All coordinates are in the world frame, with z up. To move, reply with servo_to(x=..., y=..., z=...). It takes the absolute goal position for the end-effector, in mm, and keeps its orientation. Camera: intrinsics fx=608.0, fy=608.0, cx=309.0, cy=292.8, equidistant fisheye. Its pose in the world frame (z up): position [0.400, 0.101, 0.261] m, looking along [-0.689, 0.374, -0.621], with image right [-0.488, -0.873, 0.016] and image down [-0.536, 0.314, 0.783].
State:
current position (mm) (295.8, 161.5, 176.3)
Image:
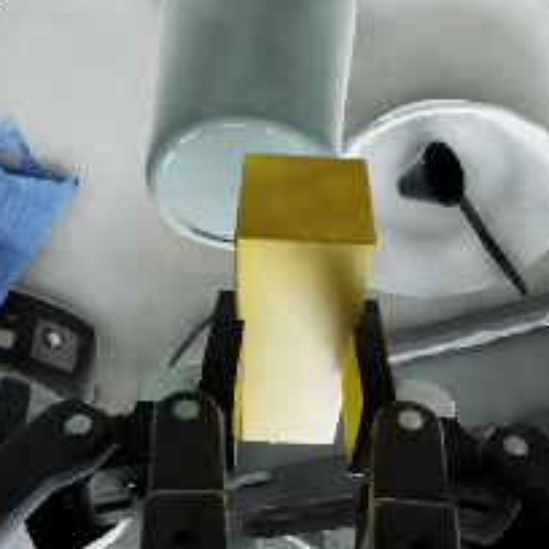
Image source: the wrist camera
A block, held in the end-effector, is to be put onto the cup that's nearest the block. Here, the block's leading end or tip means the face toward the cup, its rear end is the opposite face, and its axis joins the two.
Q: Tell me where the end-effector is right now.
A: (295.8, 161.5, 176.3)
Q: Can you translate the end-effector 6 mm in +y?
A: servo_to(x=295.8, y=167.5, z=176.3)
